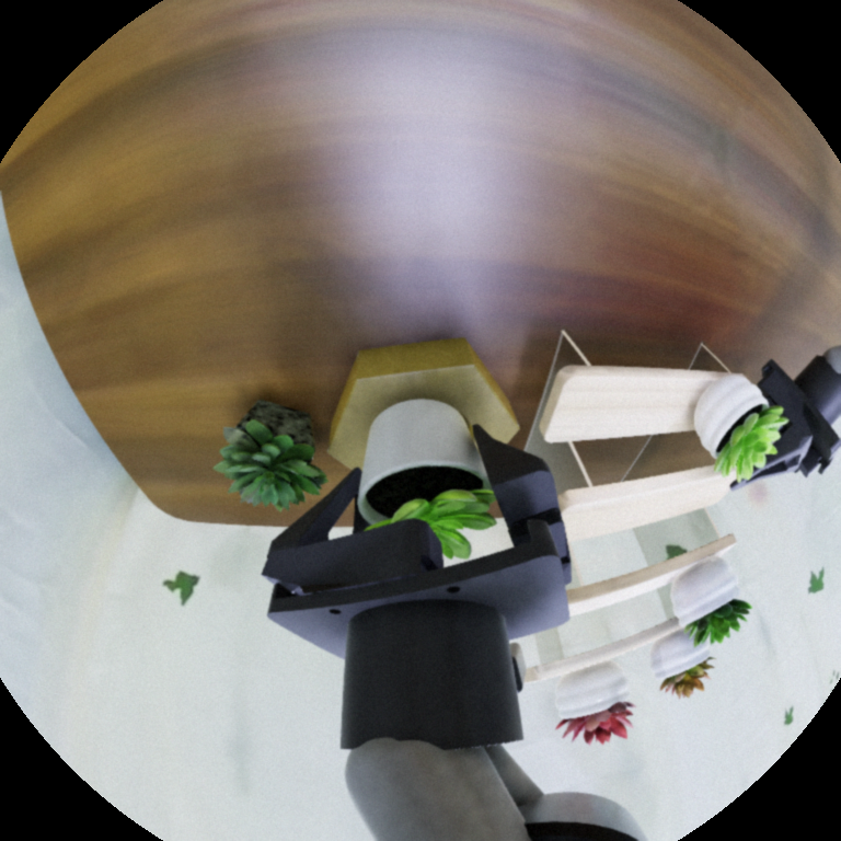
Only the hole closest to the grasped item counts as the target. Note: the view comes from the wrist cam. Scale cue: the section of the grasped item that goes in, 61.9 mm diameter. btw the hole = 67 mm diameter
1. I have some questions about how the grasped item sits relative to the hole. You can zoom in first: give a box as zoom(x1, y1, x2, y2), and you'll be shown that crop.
zoom(300, 310, 550, 560)
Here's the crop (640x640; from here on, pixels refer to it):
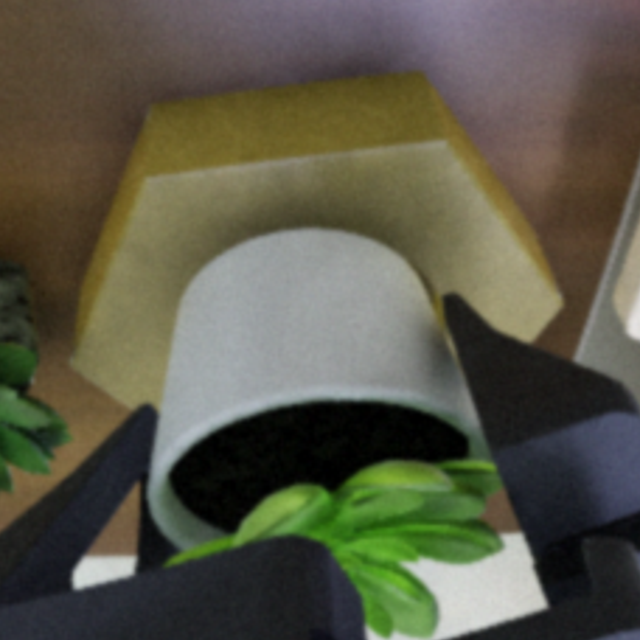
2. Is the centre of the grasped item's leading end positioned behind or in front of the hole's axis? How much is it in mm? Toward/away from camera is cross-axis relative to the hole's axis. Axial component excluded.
In front, 19 mm
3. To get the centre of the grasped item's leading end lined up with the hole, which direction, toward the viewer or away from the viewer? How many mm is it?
Away, 19 mm
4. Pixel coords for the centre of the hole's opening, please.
(318, 338)
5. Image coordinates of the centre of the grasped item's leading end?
(302, 319)
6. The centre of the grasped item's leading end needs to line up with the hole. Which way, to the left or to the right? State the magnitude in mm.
Right, 3 mm
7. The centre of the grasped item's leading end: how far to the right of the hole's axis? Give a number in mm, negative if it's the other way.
-3
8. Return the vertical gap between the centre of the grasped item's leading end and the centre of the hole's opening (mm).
11 mm
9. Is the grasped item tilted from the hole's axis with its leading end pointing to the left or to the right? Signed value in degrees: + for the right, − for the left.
0.0
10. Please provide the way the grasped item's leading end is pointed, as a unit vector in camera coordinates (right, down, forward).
[-0.09, -0.69, 0.72]
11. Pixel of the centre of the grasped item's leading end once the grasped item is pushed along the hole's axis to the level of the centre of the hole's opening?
(298, 288)
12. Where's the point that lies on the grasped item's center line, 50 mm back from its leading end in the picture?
(323, 497)
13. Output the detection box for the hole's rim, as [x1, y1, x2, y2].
[190, 242, 443, 416]
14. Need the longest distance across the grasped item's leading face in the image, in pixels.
246 px
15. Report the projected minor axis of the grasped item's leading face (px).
171 px
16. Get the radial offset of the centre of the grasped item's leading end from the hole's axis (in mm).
19 mm
